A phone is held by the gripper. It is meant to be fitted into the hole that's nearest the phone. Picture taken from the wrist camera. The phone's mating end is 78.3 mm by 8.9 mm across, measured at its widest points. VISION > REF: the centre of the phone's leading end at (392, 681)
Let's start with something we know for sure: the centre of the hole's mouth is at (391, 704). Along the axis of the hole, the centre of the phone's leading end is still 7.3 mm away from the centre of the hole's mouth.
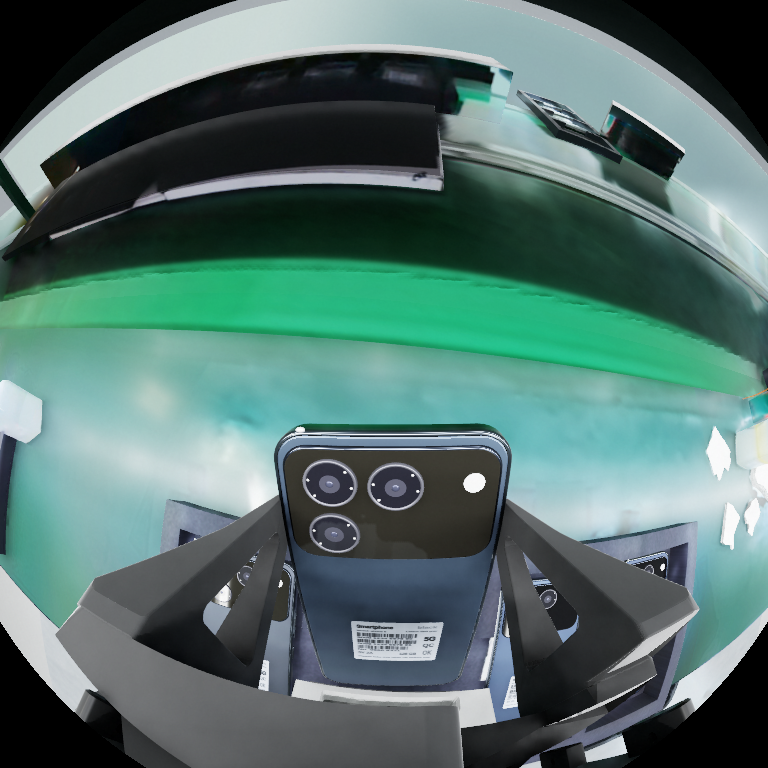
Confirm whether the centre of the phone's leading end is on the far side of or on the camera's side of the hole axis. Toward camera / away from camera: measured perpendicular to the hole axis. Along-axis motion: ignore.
Far side

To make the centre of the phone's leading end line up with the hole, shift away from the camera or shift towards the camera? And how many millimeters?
Towards, 14 mm

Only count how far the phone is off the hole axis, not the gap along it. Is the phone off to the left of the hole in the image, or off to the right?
It's off to the left.

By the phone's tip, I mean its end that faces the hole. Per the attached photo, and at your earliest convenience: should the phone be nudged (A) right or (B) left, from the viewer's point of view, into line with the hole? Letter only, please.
A
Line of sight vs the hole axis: 20.7°
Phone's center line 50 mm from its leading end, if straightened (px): (404, 642)
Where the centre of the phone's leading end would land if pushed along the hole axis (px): (390, 685)
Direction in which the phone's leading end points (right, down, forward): [0.02, 0.99, 0.17]

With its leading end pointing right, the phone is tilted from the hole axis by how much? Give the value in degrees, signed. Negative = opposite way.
6.9

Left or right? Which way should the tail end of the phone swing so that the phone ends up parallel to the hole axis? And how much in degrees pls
Right, 6.9°
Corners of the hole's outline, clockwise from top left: (321, 689), (459, 695), (461, 711), (318, 705)
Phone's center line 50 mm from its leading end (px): (392, 640)
